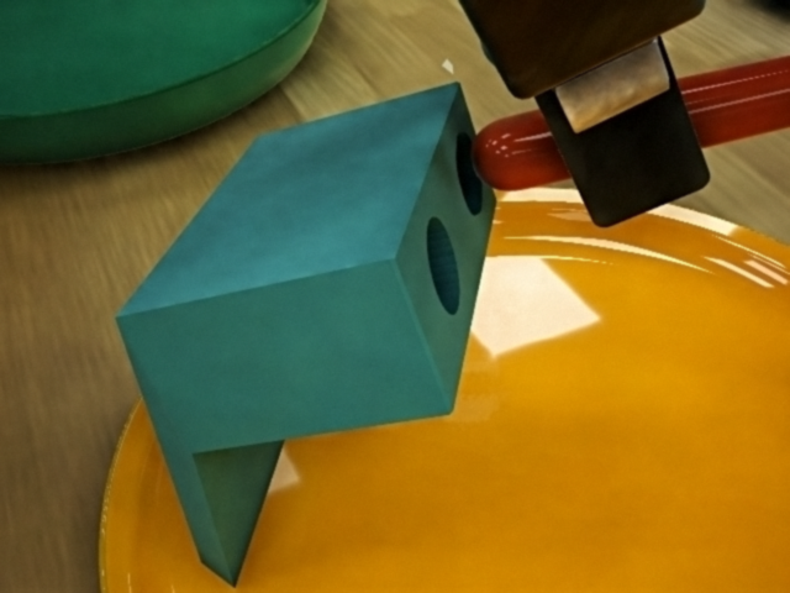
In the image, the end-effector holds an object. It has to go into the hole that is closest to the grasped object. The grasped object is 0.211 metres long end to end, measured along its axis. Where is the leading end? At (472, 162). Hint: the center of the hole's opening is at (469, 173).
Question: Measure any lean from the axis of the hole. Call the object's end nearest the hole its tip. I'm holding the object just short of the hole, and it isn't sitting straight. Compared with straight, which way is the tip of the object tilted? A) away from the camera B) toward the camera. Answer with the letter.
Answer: B
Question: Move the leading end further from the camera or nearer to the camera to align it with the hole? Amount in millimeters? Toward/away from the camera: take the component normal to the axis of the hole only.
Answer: 2.4 mm nearer
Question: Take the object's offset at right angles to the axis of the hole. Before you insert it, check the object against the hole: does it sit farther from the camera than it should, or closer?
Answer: Farther
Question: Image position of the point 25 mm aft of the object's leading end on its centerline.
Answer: (604, 132)
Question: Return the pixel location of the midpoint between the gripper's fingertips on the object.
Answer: (638, 168)
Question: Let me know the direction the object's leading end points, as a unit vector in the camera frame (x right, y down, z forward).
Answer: [-0.97, 0.21, 0.10]
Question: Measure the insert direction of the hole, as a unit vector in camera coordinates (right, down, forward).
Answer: [-0.93, 0.18, 0.32]
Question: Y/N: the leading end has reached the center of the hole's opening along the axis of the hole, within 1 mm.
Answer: Yes
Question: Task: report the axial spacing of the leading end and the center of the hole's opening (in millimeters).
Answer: 0.4
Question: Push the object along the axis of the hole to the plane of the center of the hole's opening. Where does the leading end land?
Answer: (470, 163)
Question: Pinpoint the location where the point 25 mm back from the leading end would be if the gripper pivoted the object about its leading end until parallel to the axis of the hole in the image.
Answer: (605, 130)
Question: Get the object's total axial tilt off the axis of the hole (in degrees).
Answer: 13
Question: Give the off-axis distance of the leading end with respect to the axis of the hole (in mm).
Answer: 3.0
